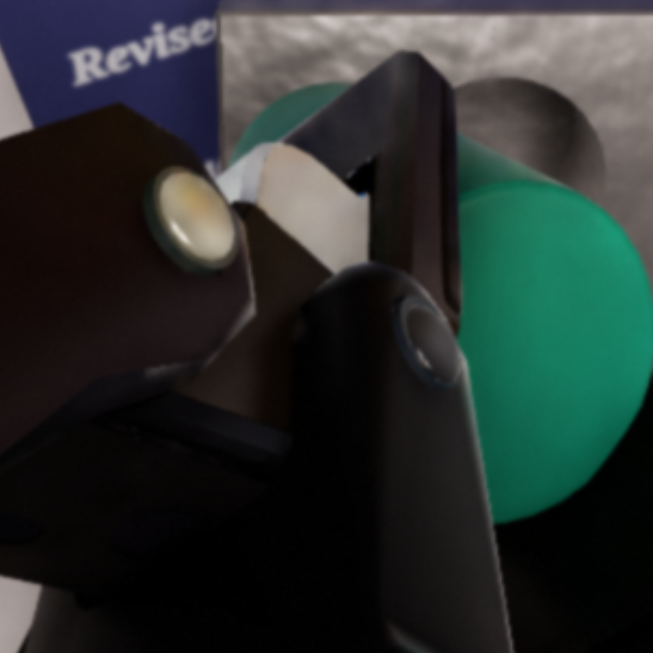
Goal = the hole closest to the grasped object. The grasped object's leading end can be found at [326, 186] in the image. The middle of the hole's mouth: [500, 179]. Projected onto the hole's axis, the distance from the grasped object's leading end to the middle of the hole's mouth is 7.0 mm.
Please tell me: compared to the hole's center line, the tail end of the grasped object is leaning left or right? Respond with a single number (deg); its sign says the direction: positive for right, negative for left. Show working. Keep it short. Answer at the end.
Leading end at [326, 186]
50 mm back along its center line: [466, 312]
If it were straight, that would be at [298, 413]
The difference has a component of 174.2 px right
At about 10.47 px/mm, that's 174.2 / 10.47 = 16.6 mm
Its tail end leans asin(16.6 / 50) = 19° that way, so its leading end points left
Answer: +19

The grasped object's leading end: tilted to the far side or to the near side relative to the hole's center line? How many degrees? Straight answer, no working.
8° to the far side

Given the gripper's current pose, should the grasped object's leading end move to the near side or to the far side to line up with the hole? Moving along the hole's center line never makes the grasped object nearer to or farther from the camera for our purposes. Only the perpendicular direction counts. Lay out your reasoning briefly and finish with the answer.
Leading end at [326, 186], hole at [500, 179]
Gap along the axis ≈ 7.0 mm
Pushed straight in, it lands at [329, 165]
Its miss has a component of 26.7 px to the near side
Scale that way ≈ 6.3 px/mm
Offset = 26.7 / 6.3 = 4.2 mm
Answer: far side

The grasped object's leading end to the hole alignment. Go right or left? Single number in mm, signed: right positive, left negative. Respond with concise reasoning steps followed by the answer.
Leading end at [326, 186], hole at [500, 179]
Gap along the axis ≈ 7.0 mm
Pushed straight in, it lands at [329, 165]
Its miss has a component of 169.2 px left
Scale that way ≈ 6.66 px/mm
Offset = 169.2 / 6.66 = 25.4 mm
Answer: +25.4
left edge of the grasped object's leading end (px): [222, 204]
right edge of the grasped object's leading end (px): [424, 168]
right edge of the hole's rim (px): [606, 170]
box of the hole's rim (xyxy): [393, 77, 606, 277]
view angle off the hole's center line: 25°
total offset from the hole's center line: 25.7 mm
